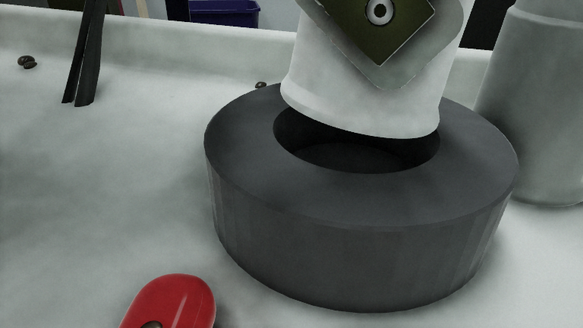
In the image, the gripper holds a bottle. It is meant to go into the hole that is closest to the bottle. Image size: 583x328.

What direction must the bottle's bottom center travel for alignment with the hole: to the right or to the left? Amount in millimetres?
0 mm
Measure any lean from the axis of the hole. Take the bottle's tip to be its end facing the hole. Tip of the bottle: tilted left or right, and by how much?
Left by 8°
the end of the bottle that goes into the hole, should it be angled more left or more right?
right
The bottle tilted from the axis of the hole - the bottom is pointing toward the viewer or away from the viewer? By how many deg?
toward, 7°
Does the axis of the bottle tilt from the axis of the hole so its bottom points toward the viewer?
yes
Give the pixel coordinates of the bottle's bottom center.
(357, 105)
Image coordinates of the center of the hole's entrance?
(354, 128)
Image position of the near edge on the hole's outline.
(349, 172)
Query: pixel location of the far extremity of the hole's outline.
(358, 96)
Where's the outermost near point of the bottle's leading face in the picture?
(355, 133)
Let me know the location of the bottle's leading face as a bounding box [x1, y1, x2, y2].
[279, 81, 435, 139]
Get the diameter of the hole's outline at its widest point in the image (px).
168 px
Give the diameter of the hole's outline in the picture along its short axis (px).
76 px
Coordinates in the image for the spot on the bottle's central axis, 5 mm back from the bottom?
(361, 88)
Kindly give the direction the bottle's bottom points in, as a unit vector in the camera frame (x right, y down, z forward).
[-0.17, 0.88, 0.45]
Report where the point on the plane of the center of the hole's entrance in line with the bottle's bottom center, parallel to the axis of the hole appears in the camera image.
(354, 126)
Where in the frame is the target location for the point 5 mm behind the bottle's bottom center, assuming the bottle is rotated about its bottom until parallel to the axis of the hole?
(359, 88)
